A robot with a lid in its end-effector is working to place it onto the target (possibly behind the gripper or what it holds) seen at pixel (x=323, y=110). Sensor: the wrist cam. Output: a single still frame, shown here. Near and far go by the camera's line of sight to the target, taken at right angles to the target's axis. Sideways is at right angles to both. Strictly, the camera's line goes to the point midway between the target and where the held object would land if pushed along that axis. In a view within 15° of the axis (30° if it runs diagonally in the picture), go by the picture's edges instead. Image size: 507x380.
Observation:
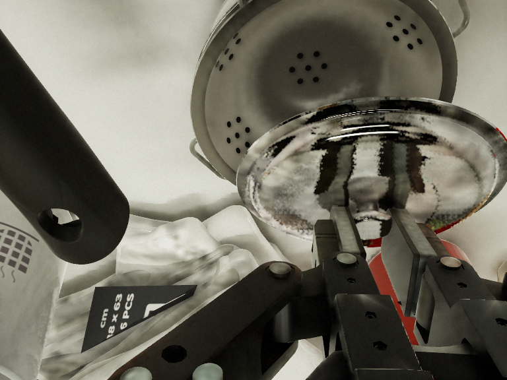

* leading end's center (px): (365, 186)
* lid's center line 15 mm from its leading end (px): (368, 221)
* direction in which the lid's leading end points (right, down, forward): [0.05, -0.85, 0.52]
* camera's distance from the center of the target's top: 17.2 cm
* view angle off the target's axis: 36 degrees
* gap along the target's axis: 22 mm
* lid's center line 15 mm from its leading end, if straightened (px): (377, 215)
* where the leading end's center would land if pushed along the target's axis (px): (351, 149)
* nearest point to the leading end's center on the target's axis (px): (336, 146)

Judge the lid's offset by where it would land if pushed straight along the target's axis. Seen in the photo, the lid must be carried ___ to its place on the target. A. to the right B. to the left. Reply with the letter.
B

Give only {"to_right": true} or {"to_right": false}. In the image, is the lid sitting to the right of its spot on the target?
{"to_right": true}

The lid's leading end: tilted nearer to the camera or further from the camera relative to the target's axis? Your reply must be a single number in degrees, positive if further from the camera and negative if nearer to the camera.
-11

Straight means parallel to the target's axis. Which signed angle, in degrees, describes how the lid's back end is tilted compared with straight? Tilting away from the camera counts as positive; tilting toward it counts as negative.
+11°

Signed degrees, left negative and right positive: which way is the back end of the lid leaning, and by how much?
-13°

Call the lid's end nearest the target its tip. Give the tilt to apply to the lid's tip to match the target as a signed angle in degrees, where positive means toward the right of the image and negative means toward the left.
-13°

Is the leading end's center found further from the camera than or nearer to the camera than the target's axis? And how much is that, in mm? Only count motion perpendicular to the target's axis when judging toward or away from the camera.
further, 24 mm

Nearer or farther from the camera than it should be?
farther
